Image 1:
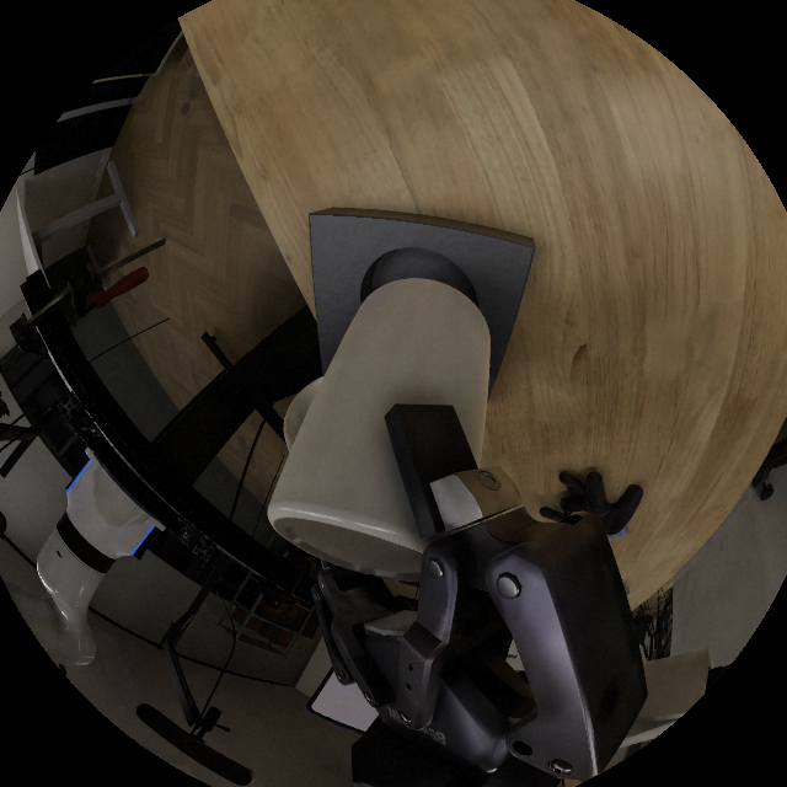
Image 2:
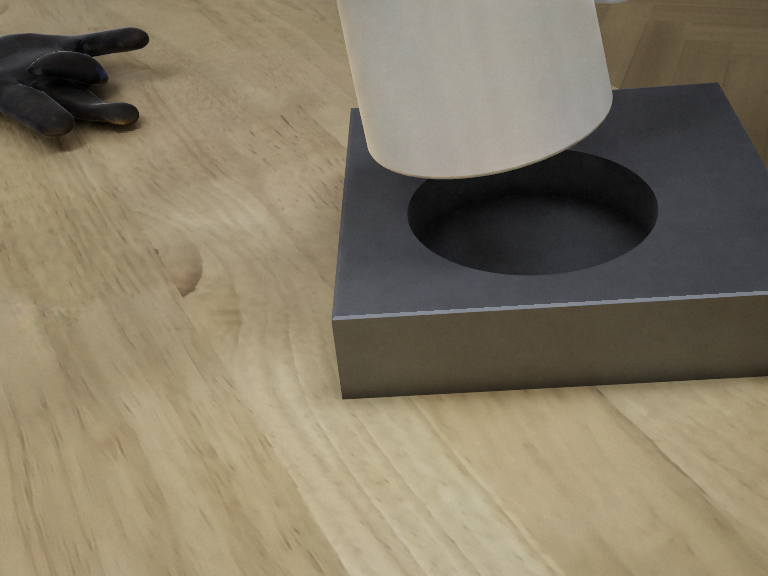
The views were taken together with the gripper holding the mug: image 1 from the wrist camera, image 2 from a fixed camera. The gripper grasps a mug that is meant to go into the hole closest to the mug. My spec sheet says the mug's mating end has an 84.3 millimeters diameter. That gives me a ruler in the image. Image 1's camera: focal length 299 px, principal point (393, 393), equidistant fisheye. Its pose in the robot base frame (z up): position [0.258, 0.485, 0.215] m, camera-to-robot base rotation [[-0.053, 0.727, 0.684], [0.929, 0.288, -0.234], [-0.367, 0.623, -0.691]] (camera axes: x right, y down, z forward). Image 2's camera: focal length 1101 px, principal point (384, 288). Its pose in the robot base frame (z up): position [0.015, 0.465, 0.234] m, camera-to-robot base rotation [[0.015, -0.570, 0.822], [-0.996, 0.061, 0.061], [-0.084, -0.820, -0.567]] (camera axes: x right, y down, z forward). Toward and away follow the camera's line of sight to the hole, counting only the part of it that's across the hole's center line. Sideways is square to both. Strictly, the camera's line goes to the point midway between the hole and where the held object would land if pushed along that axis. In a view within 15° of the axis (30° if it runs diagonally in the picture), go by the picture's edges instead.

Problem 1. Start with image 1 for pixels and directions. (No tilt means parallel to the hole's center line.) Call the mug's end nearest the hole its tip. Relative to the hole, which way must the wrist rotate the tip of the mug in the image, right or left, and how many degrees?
Right, 9 degrees
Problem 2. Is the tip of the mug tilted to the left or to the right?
The tip is tilted to the left.
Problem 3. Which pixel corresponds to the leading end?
(420, 341)
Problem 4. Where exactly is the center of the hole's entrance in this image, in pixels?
(416, 307)
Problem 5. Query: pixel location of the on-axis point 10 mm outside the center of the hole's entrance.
(411, 313)
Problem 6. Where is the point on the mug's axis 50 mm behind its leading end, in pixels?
(404, 398)
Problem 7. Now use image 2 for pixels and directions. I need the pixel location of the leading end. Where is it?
(488, 119)
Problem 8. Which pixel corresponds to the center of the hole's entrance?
(530, 206)
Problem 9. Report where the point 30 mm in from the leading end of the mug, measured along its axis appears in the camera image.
(471, 37)
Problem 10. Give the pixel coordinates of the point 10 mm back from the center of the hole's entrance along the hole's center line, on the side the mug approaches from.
(530, 181)
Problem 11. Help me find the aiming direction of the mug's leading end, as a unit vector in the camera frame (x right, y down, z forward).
[0.23, 0.82, 0.53]
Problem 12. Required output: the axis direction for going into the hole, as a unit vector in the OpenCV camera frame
[0.08, 0.82, 0.57]
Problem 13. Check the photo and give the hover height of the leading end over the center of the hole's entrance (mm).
32.3 mm
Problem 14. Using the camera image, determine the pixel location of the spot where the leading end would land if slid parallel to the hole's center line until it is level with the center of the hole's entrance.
(490, 201)
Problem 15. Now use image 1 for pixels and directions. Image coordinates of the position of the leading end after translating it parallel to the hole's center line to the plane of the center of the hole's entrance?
(434, 318)
